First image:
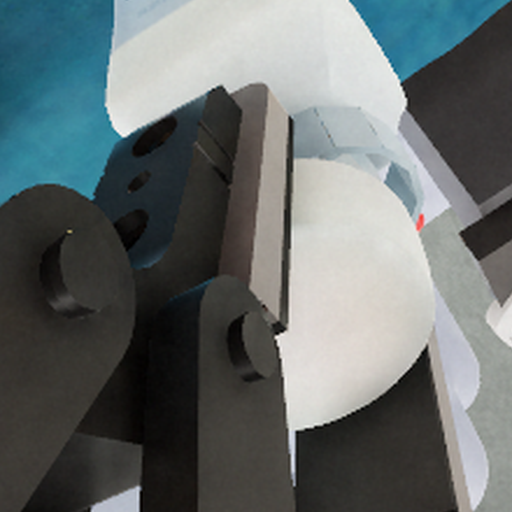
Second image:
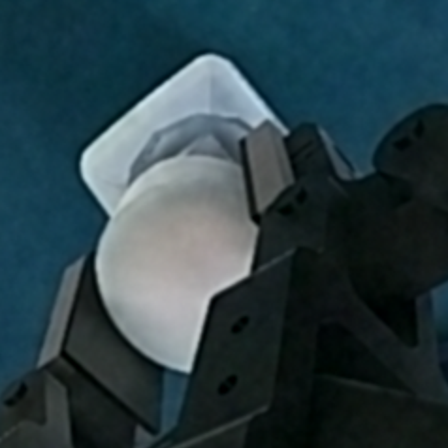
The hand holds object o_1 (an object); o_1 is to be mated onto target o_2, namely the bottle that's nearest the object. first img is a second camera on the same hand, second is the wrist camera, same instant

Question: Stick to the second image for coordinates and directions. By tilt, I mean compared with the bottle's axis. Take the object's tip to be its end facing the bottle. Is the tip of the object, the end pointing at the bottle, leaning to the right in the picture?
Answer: Yes
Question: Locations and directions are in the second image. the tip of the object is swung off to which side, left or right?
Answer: right
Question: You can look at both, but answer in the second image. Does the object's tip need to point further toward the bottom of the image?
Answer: Yes
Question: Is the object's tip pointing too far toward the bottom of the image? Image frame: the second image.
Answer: No
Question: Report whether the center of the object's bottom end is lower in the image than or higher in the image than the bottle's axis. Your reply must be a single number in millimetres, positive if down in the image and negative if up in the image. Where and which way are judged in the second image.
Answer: 9.1
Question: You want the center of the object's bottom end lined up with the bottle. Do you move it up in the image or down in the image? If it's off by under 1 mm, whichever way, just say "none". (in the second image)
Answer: Up
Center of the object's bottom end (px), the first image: (292, 256)
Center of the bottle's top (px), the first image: (334, 224)
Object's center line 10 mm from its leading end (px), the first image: (300, 308)
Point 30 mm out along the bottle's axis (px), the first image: (413, 396)
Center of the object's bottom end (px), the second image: (204, 249)
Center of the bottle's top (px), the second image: (209, 197)
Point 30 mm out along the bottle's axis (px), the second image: (207, 220)
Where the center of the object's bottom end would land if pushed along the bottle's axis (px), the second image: (204, 243)
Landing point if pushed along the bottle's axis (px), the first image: (281, 227)
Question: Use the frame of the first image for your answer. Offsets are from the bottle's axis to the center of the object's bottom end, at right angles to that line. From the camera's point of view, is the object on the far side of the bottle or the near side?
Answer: The near side
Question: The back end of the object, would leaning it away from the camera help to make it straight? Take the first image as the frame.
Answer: Yes
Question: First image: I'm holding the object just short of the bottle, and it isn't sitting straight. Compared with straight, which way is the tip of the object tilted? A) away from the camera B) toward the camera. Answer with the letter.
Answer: A
